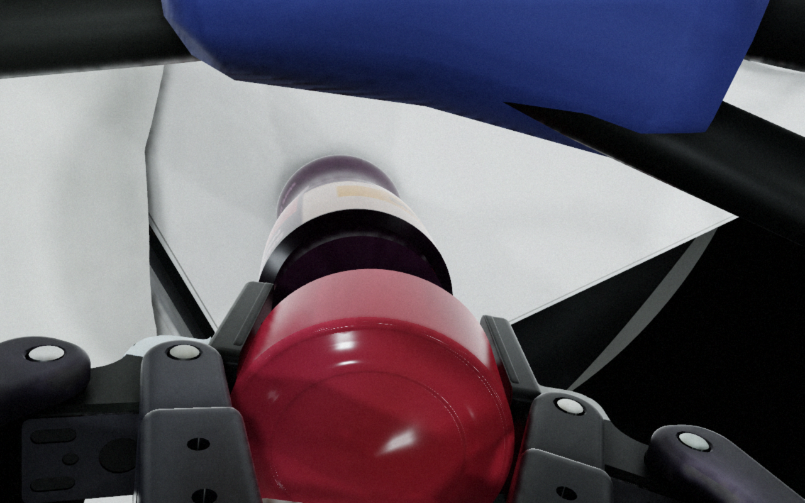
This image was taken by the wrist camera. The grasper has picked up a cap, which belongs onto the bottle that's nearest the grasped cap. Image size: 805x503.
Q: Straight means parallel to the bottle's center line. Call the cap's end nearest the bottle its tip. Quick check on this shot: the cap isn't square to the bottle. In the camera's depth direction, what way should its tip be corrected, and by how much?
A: Away from the camera, 3°

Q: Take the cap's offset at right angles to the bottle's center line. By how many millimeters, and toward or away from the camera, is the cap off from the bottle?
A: 3 mm away from the camera.

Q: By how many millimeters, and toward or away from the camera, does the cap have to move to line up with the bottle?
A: 3 mm toward the camera.

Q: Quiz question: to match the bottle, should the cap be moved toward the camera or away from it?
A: Toward it

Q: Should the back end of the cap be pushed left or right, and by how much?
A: Right, 7°
